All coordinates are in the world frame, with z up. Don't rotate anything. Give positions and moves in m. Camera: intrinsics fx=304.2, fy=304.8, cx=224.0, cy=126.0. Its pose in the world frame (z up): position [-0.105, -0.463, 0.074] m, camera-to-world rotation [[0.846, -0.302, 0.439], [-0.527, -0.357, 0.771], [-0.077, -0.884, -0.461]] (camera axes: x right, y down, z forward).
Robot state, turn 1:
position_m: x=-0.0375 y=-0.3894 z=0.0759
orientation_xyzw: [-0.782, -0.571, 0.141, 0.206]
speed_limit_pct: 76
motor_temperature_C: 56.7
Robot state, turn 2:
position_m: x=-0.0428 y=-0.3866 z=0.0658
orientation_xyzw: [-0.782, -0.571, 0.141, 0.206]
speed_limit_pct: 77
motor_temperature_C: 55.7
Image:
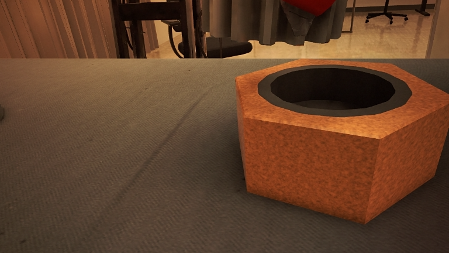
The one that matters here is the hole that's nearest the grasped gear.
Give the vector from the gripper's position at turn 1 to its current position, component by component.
x=-0.0053 y=0.0028 z=-0.0101
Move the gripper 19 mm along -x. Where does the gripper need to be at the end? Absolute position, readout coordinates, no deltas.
x=-0.0618 y=-0.3866 z=0.0658
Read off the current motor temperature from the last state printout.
55.7 C
